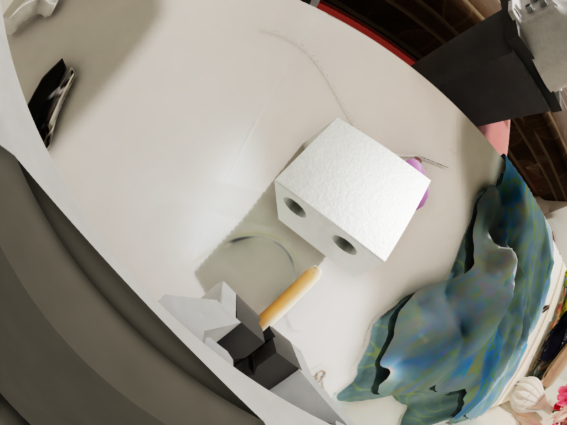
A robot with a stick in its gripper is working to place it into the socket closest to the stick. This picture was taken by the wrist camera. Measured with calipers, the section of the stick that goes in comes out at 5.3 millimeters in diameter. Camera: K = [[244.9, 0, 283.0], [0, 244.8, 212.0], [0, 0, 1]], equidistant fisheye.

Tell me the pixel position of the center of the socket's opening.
x=344, y=245

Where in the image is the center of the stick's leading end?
x=318, y=268

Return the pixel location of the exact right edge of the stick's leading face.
x=323, y=273

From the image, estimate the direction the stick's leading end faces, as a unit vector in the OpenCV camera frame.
[0.71, -0.66, 0.26]

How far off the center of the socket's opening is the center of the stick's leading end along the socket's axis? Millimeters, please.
11.7 mm

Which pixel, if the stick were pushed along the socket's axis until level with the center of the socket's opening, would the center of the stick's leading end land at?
x=340, y=240

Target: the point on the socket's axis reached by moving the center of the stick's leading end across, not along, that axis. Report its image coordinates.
x=322, y=273

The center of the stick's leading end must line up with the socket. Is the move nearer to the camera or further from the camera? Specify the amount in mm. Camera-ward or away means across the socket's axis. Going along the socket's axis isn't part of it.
2.0 mm further

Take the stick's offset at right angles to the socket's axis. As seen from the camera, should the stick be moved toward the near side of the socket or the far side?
far

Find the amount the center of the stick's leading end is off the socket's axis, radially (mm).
2.8
